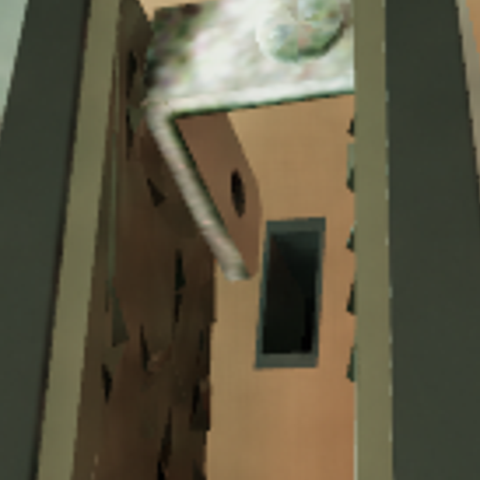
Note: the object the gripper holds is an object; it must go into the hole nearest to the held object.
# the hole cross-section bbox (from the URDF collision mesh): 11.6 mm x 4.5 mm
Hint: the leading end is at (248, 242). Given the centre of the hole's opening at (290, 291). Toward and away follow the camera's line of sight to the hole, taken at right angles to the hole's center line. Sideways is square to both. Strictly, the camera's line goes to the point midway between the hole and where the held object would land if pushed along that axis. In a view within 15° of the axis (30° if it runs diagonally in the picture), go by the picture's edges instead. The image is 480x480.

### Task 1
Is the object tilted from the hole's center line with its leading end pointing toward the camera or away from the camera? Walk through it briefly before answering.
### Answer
If it were straight, the object would be seen about 32° from end-on
It's seen about 39° from end-on
Its rear end leans 39 - 32 = 7° away from the camera, so its leading end points toward the camera
So: toward
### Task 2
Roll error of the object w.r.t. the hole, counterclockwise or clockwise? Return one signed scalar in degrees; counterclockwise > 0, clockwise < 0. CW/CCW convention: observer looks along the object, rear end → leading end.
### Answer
3
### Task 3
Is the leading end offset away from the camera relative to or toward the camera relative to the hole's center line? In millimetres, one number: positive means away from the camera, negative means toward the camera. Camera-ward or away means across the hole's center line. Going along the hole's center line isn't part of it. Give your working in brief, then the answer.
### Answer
Leading end at (248, 242), hole at (290, 291)
Gap along the axis ≈ 15.1 mm
Pushed straight in, it lands at (293, 323)
Its miss has a component of 29.2 px toward the camera
Scale that way ≈ 10.17 px/mm
Offset = 29.2 / 10.17 = 2.9 mm
So: -2.9
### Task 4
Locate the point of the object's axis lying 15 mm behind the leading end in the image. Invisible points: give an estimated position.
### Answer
(190, 120)
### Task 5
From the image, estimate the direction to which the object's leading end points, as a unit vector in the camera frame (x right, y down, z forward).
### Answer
[0.23, 0.67, 0.71]
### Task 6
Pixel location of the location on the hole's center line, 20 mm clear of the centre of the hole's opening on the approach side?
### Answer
(229, 177)
